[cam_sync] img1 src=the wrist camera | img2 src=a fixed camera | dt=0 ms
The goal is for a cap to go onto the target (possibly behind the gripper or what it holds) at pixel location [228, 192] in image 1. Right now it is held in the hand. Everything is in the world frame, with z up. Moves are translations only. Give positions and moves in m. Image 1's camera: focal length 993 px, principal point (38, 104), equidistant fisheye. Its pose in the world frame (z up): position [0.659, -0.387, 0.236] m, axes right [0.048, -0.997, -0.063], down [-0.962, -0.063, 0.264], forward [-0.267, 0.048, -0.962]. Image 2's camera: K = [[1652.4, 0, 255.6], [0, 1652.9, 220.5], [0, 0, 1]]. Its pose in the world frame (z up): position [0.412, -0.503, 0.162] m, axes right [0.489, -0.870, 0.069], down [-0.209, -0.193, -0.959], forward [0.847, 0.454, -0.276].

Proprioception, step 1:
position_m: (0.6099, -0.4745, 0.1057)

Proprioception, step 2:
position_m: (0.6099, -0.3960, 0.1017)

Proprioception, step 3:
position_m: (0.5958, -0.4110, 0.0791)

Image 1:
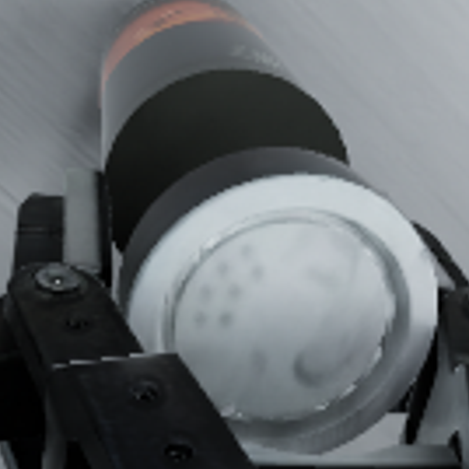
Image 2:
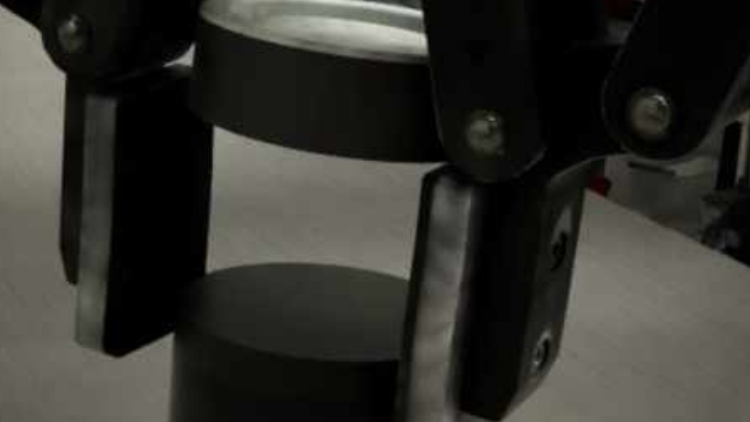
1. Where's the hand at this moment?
(0.5958, -0.4110, 0.0791)
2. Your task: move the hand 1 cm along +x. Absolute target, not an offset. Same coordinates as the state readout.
(0.6058, -0.4110, 0.0791)
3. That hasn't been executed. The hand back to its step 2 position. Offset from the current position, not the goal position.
(0.0141, 0.0150, 0.0226)
